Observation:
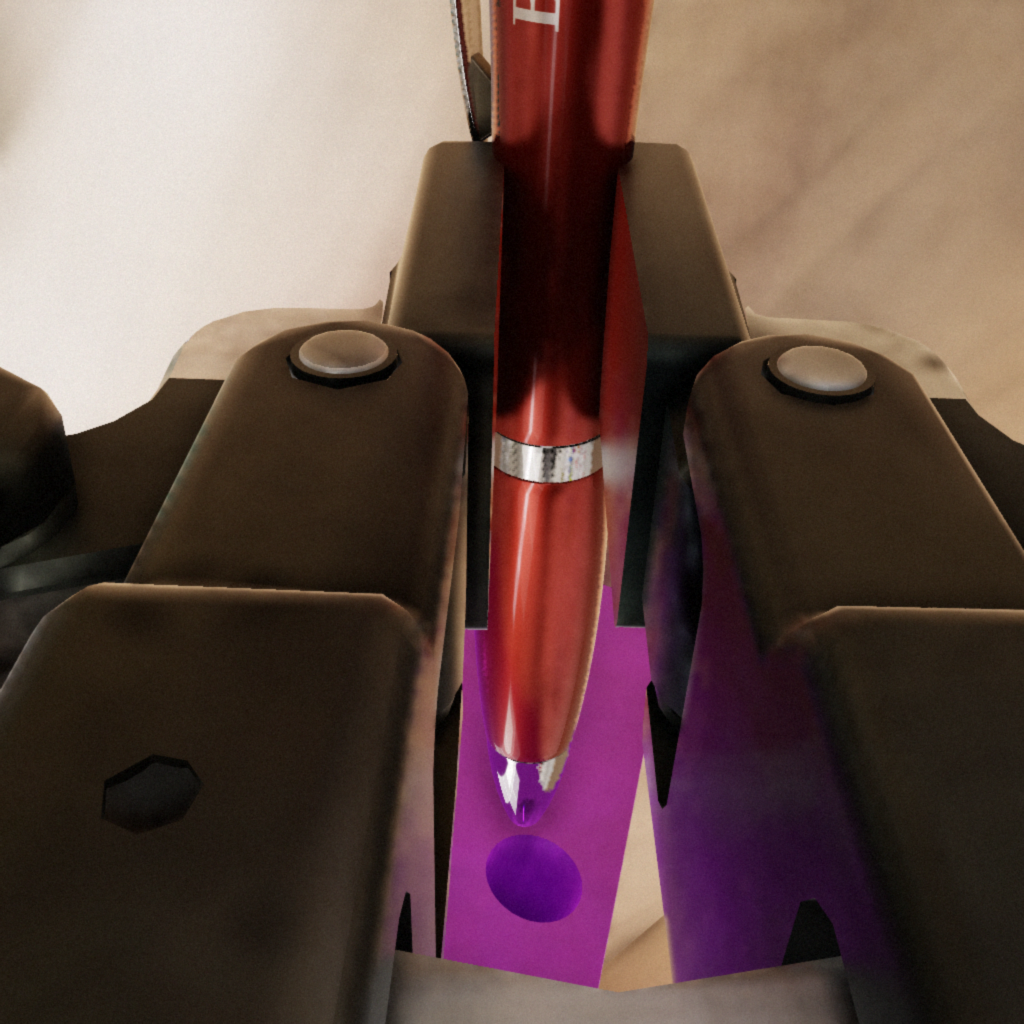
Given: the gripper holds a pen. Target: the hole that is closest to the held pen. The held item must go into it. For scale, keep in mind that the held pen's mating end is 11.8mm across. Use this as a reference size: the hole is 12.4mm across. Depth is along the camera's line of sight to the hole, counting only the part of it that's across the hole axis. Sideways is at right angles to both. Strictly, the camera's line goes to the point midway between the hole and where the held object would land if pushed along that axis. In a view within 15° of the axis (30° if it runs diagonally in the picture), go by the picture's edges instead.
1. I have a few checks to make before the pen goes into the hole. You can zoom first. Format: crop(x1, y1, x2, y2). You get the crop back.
crop(360, 480, 850, 970)
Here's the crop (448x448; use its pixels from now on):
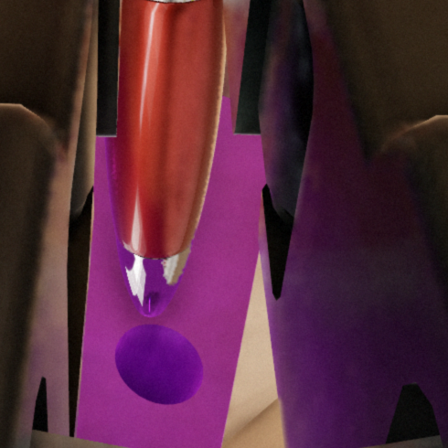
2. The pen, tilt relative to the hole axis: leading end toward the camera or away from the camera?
Away
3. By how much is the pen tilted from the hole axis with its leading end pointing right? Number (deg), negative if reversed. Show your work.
Leading end at (150, 307)
30 mm back along its center line: (161, 138)
If it were straight, that would be at (224, 145)
The difference has a component of 59.1 px left
At about 8.72 px/mm, that's 59.1 / 8.72 = 6.8 mm
Its rear end leans asin(6.8 / 30) = 13° that way, so its leading end points right
=> 13
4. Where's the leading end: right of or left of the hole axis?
Left
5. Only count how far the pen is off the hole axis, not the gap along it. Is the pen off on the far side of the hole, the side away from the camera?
Yes
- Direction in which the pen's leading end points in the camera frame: [-0.04, 0.80, 0.59]
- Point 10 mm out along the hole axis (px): (182, 317)
